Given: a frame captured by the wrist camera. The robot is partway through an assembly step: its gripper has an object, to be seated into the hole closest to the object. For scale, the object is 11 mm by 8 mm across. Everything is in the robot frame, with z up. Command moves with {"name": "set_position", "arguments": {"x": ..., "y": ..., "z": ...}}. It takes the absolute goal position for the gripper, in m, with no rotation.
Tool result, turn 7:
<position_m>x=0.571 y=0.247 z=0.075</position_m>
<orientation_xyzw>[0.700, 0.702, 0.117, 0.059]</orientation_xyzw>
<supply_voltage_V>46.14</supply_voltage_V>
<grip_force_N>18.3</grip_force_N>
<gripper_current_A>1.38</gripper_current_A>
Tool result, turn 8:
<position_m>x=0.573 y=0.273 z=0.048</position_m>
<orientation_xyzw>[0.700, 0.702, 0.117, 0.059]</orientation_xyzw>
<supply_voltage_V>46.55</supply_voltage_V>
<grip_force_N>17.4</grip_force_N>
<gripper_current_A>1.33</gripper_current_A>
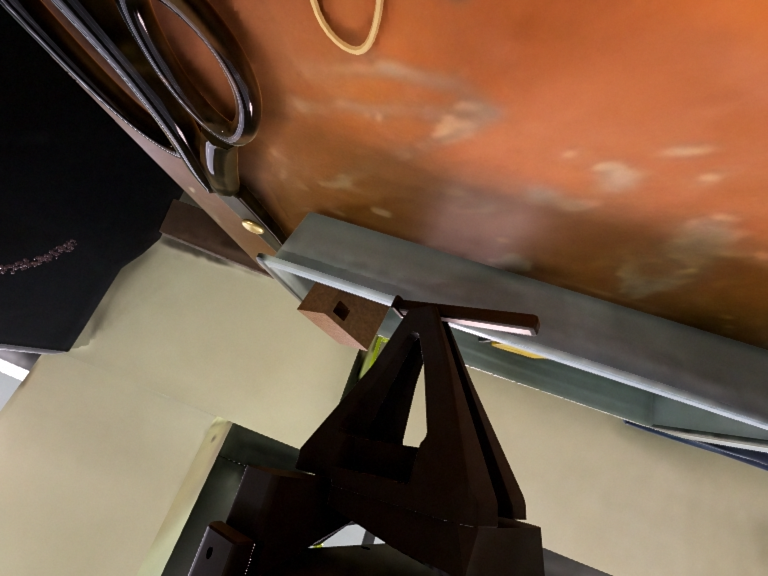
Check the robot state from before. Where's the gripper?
x=0.573 y=0.273 z=0.048
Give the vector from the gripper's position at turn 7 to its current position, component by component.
x=0.002 y=0.026 z=-0.027
